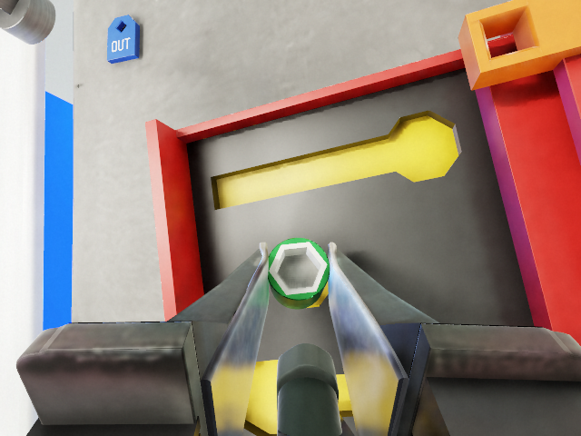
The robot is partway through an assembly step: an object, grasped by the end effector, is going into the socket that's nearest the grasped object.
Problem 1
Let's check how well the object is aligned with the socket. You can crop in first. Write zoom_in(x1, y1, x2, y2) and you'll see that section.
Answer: zoom_in(260, 240, 360, 340)
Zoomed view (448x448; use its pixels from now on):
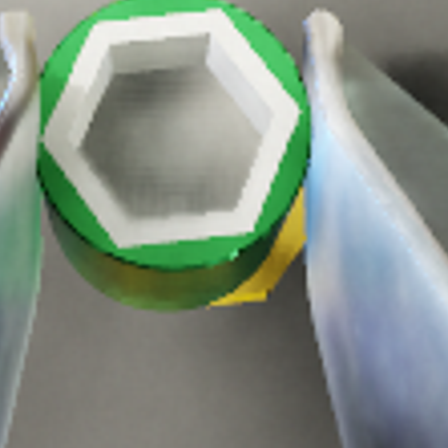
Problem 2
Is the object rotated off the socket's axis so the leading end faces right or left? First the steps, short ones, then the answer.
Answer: Leading end at (166, 188)
20 mm back along its center line: (170, 137)
If it were straight, that would be at (104, 207)
The difference has a component of 61.0 px right
At about 12.14 px/mm, that's 61.0 / 12.14 = 5.0 mm
Its rear end leans asin(5.0 / 20) = 14° that way, so its leading end points left
Final answer: Left
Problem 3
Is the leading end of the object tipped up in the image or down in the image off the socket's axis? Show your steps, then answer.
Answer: Leading end at (166, 188)
20 mm back along its center line: (170, 137)
If it were straight, that would be at (104, 207)
The difference has a component of 70.1 px up in the image
At about 12.86 px/mm, that's 70.1 / 12.86 = 5.5 mm
Its rear end leans asin(5.5 / 20) = 16° that way, so its leading end points down in the image
Final answer: Down
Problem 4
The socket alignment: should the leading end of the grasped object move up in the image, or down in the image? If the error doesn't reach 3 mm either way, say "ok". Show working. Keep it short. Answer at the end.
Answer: Leading end at (166, 188), socket at (193, 177)
Gap along the axis ≈ 8.2 mm
Pushed straight in, it lands at (186, 182)
Its miss has a component of 4.8 px down in the image
Scale that way ≈ 10.57 px/mm
Offset = 4.8 / 10.57 = 0.5 mm
Final answer: ok
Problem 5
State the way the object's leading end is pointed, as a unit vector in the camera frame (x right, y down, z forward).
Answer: [0.00, 0.37, 0.93]
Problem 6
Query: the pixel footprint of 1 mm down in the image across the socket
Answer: 10.6
